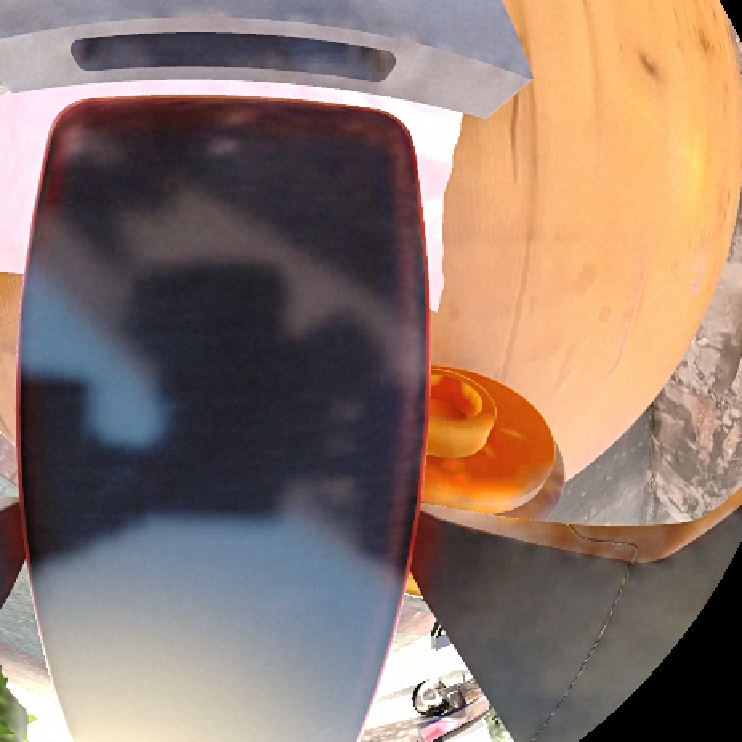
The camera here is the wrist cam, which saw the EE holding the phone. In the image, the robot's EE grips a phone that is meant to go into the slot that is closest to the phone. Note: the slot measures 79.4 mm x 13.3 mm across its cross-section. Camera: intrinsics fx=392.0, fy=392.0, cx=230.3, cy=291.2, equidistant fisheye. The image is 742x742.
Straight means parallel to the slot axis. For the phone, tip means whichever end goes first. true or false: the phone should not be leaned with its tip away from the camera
true
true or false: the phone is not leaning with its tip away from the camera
false
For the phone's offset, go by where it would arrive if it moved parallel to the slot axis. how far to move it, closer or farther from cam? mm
farther, 1.2 mm
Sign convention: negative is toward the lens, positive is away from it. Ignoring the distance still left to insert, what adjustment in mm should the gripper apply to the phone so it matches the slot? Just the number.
1.2
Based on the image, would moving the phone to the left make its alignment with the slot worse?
No
